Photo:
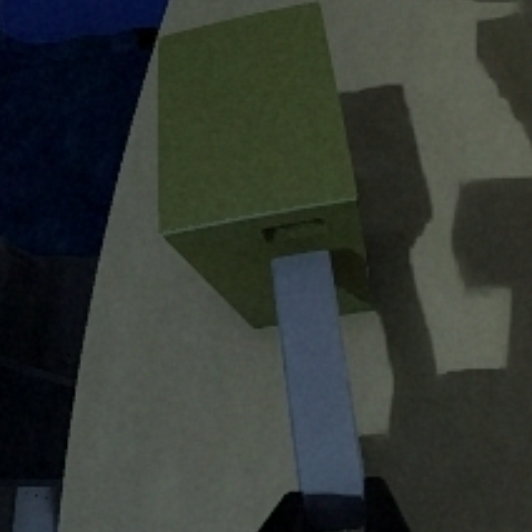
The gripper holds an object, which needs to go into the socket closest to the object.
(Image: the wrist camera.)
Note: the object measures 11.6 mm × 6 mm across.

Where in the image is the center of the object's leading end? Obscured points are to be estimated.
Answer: (301, 261)
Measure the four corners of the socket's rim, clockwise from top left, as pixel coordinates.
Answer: (259, 229), (324, 217), (328, 232), (266, 242)
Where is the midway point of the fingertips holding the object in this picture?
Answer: (337, 509)
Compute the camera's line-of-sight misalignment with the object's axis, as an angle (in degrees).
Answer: 62 degrees
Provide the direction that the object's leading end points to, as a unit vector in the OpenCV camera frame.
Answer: [-0.12, -0.91, 0.39]
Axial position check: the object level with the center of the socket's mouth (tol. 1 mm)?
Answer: No
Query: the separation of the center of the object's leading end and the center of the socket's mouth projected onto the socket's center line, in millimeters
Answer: 5.6 mm
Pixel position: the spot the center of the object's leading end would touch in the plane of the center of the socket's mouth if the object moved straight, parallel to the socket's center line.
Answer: (297, 235)
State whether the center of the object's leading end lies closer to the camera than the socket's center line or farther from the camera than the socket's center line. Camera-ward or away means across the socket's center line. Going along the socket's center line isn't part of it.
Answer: Farther
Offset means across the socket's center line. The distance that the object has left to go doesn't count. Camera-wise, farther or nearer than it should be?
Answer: Farther
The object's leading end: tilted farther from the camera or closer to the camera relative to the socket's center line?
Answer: Farther
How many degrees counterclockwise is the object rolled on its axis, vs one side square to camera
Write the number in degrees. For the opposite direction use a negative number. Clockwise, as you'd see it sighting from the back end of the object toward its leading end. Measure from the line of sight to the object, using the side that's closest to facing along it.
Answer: 3
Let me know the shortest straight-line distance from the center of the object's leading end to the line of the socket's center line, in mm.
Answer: 2.8 mm
